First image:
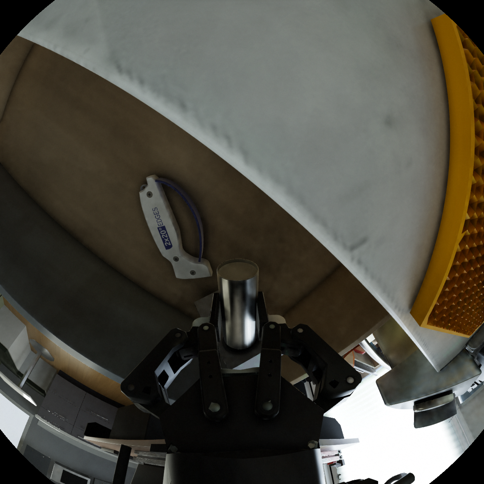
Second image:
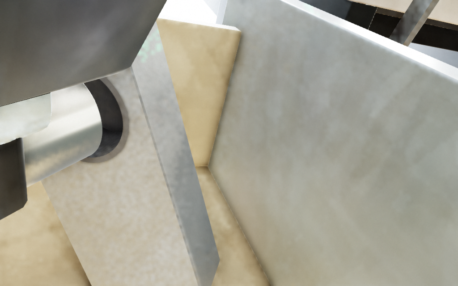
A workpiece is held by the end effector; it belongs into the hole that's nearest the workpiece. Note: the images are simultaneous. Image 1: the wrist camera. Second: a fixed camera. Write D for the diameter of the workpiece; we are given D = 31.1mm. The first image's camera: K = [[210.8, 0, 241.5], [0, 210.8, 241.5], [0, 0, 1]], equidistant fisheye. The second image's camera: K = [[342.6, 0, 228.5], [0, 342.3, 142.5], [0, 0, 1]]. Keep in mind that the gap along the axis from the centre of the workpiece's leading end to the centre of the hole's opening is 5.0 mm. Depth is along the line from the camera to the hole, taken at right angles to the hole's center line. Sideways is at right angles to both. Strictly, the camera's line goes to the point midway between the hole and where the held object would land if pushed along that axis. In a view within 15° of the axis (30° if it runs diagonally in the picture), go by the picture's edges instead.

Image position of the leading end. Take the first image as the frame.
[240, 336]
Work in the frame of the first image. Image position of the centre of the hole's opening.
[241, 338]
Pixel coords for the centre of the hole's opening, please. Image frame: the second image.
[77, 114]
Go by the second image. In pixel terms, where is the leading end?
[67, 113]
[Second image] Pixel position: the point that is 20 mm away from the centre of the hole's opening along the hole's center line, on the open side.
[36, 138]
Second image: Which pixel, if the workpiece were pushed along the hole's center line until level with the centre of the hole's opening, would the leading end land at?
[76, 108]
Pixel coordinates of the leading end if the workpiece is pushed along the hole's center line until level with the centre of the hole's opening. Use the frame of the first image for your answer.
[241, 339]
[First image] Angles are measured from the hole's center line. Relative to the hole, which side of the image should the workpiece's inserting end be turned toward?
Right
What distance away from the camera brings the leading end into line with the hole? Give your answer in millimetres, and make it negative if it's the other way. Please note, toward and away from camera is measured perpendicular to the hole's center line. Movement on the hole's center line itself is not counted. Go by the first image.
+2.1
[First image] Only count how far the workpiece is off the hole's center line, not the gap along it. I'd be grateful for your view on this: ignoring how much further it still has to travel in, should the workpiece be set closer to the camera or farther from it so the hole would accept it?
farther
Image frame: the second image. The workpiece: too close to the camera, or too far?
Too close
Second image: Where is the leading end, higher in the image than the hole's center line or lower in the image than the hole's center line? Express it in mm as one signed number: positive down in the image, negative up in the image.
-1.7
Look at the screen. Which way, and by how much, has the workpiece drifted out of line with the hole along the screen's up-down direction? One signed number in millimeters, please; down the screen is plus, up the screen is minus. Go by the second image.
-1.7 mm
